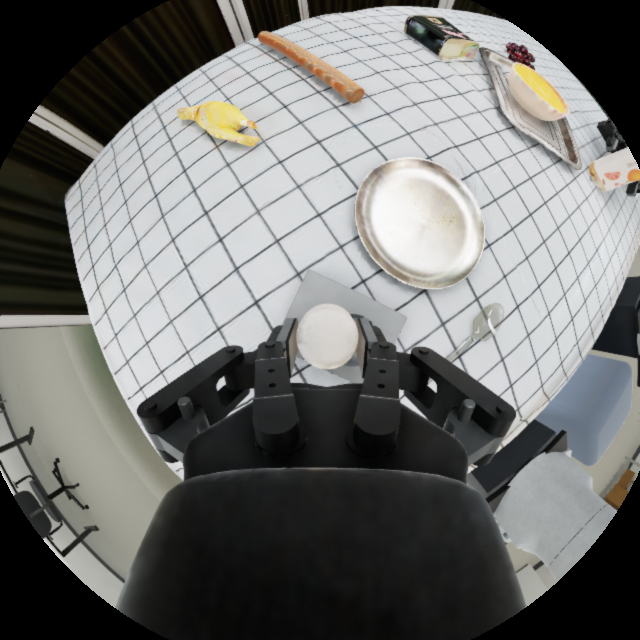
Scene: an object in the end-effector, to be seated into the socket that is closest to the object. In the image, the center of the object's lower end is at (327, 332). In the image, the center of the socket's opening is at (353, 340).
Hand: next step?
Tilt the object's tail end 7° up in the image, pivoting on its leading end. Move the object 20 mm right and 10 mm down in the image. Then guide it straight in.
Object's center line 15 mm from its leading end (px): (327, 338)
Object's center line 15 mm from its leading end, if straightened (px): (326, 335)
